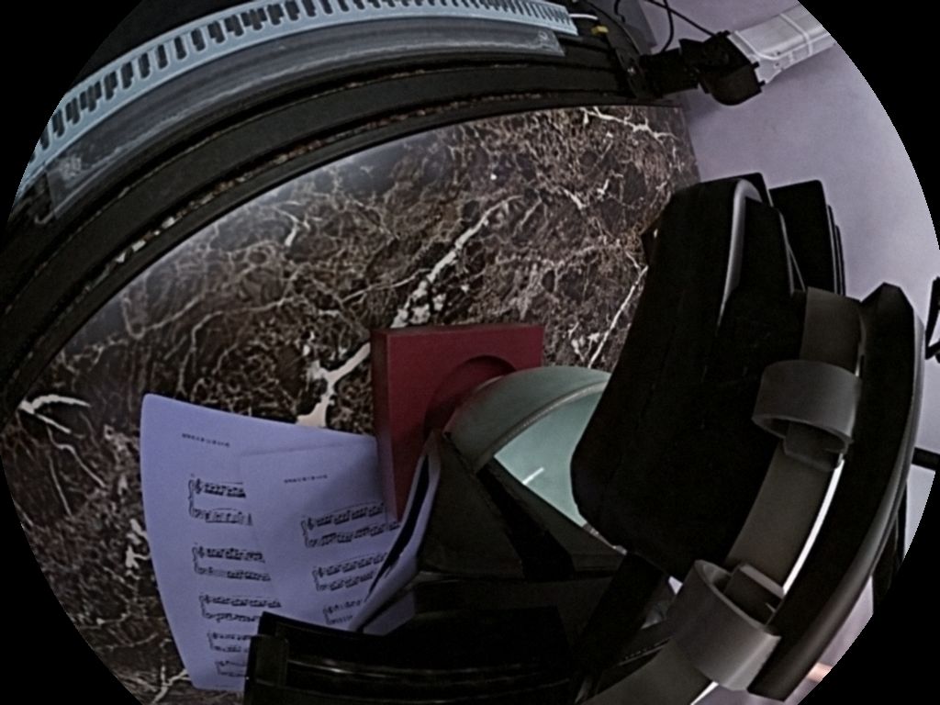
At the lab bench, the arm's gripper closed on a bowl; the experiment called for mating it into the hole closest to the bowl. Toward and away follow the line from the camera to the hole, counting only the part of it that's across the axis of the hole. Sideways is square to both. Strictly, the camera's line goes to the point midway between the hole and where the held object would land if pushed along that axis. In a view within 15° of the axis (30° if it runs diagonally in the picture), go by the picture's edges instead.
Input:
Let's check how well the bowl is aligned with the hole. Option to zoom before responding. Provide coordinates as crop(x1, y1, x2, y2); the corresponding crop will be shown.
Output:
crop(410, 290, 680, 560)
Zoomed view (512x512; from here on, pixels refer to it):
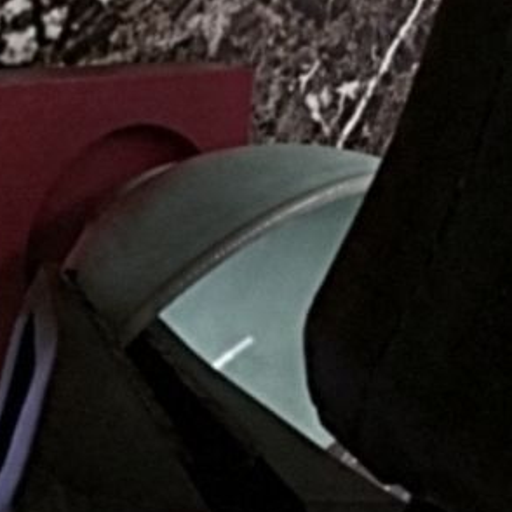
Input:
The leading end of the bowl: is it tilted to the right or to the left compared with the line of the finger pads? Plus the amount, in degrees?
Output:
14.5° left
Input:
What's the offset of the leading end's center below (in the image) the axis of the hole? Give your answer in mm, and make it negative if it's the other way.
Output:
-4.0
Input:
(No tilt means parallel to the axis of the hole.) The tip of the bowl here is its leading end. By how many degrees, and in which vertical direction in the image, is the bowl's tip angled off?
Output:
18.4° up
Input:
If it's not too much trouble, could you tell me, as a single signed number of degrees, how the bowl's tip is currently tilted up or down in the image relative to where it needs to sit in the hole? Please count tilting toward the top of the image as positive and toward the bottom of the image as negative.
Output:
+18.4°
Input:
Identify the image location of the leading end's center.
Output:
(160, 245)
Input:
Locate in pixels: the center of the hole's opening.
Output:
(131, 245)
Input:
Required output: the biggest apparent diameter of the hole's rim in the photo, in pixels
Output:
242
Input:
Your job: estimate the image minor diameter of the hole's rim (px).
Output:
179
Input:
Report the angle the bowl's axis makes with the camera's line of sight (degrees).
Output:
48.0
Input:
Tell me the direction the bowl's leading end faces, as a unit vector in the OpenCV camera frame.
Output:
[-0.40, -0.44, 0.81]
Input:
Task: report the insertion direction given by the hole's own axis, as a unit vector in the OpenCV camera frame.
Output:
[-0.58, -0.17, 0.80]
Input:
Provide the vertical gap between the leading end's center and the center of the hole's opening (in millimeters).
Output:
10.9
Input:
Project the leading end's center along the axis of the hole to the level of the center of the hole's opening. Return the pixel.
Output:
(138, 234)
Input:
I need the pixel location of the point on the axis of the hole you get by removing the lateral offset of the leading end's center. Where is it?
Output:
(153, 257)
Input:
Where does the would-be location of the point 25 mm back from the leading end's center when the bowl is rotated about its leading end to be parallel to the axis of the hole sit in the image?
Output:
(219, 274)
